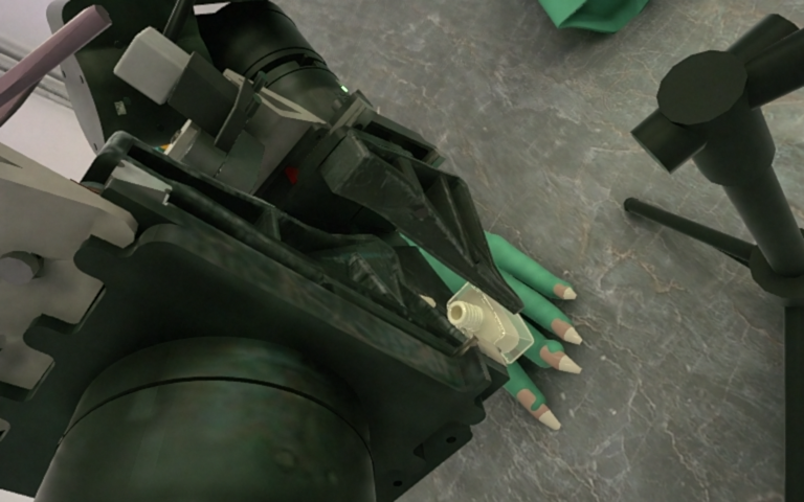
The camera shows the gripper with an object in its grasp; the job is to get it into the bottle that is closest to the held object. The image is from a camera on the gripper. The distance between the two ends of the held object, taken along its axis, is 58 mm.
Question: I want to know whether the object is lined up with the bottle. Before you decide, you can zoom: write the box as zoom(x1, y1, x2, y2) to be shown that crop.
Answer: zoom(400, 270, 510, 380)
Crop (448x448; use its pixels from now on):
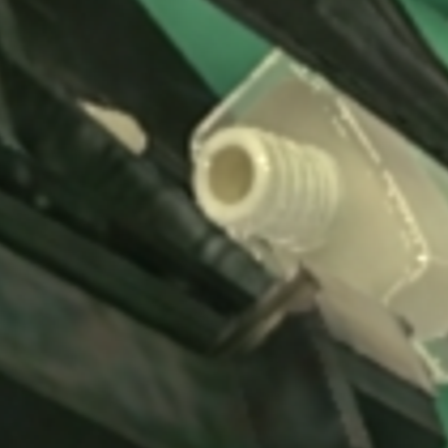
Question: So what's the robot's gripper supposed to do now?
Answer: It's lined up and straight, so guide it straight in.
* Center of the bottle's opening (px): [229, 174]
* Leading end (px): [138, 141]
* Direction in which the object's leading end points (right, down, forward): [0.67, 0.30, 0.68]
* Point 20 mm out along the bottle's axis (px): [121, 134]
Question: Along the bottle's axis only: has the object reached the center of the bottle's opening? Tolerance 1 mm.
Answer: No
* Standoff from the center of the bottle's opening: 17.3 mm
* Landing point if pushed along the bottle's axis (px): [230, 176]
